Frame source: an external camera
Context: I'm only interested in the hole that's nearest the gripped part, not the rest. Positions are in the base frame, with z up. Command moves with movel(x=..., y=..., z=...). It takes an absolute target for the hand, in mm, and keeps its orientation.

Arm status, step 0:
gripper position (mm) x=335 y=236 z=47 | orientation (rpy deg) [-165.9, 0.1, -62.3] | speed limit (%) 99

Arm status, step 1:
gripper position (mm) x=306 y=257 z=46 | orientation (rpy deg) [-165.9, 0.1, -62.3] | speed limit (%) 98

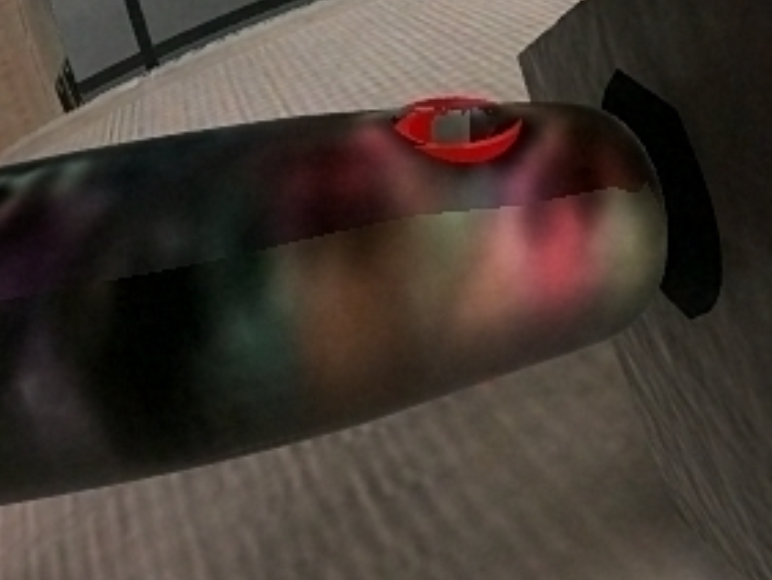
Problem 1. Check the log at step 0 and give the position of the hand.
x=335 y=236 z=47
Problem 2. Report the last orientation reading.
[-165.9, 0.1, -62.3]
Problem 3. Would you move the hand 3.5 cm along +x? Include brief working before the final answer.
Now at x=306 y=257 z=46
Move by x=35 y=0 z=0
x: 306 + 35 = 341
y: 257 + 0 = 257
z: 46 + 0 = 46
Answer: movel(x=341, y=257, z=46)
